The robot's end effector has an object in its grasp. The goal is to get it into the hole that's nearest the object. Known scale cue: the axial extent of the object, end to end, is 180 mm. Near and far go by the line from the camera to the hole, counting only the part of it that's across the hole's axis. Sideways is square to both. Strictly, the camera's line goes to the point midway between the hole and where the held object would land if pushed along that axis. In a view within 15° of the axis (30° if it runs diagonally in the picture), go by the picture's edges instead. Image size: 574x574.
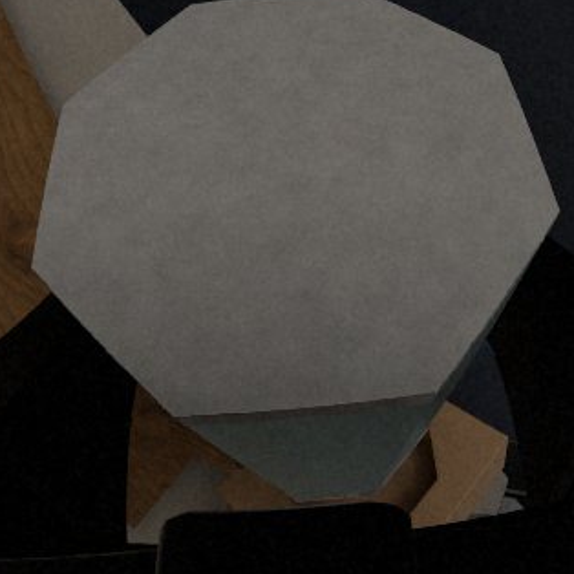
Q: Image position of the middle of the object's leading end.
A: (328, 408)

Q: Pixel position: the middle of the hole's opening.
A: (359, 463)

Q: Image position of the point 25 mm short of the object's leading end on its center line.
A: (326, 395)

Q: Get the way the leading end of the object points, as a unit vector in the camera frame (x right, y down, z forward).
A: [0.08, 0.56, 0.82]

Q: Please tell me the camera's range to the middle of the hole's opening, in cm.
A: 32.9 cm

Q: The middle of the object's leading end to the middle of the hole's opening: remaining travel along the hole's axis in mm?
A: Hard to tell at this size: probably 63 to 96 mm. A closer look would settle it.

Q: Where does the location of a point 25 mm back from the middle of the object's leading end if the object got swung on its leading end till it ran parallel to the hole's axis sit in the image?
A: (314, 384)

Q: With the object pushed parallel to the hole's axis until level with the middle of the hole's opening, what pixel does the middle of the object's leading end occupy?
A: (360, 463)

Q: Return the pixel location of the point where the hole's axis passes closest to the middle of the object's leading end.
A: (327, 407)

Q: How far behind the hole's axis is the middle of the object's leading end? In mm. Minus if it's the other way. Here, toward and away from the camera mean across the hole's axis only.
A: -0.5

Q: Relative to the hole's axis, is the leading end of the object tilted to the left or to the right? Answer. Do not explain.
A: left

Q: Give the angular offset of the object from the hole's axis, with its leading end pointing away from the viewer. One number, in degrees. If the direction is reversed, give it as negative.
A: 15

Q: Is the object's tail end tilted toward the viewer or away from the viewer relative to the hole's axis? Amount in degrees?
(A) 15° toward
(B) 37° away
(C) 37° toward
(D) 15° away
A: A

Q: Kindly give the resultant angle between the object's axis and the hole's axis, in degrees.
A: 15
